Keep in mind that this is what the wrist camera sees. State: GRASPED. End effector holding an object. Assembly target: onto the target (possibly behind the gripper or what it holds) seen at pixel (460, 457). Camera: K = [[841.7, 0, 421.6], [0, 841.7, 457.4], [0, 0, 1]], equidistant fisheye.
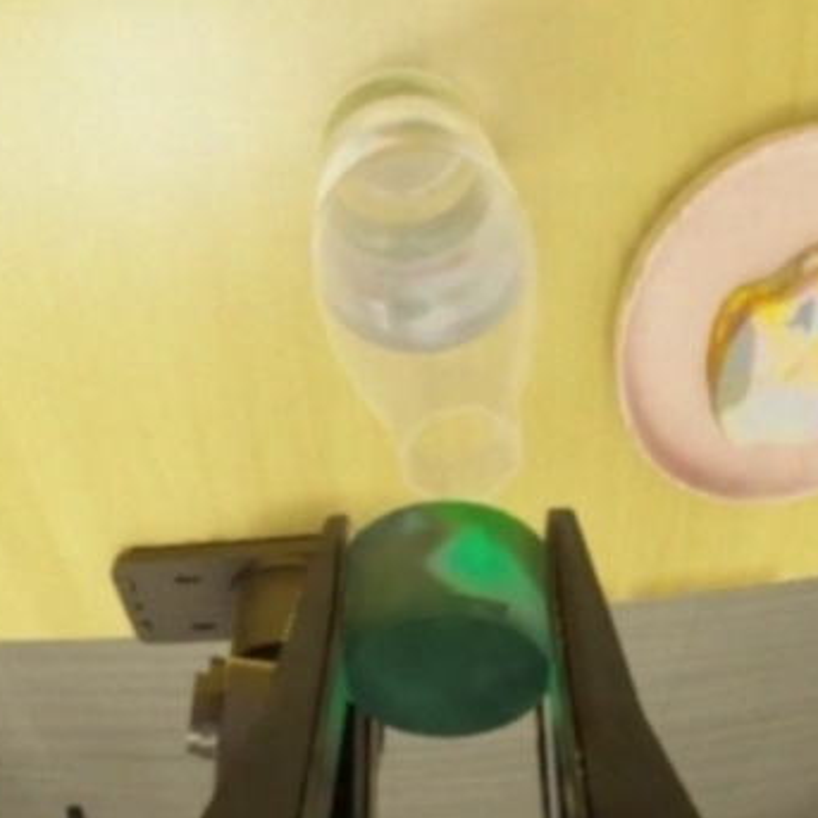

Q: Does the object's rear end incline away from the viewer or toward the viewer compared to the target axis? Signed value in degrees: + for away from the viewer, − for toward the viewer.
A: -1
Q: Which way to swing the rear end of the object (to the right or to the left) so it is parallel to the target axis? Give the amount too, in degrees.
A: right, 5°
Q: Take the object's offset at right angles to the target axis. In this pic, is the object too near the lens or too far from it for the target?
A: Too near
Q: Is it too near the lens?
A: Yes
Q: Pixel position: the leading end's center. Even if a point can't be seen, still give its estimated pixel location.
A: [446, 581]
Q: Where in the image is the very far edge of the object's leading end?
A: [458, 650]
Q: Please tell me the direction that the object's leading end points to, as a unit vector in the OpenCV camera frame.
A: [0.01, -0.61, 0.79]
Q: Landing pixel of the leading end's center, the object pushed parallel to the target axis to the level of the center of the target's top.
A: [424, 424]
